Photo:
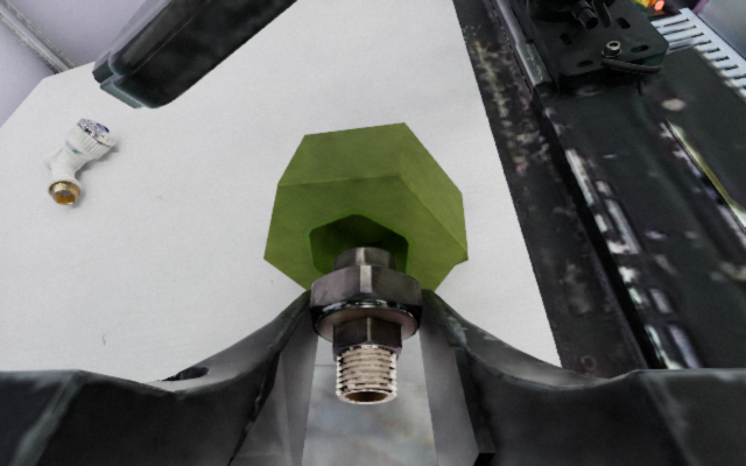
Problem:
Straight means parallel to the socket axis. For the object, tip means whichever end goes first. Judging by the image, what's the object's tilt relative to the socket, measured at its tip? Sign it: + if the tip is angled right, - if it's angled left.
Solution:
-9°

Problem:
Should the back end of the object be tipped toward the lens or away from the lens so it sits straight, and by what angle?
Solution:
Toward the lens, 8°

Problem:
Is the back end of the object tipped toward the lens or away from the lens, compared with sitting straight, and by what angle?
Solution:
Away from the lens, 8°

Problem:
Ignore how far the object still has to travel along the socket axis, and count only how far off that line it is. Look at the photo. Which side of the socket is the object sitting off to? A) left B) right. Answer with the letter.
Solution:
B
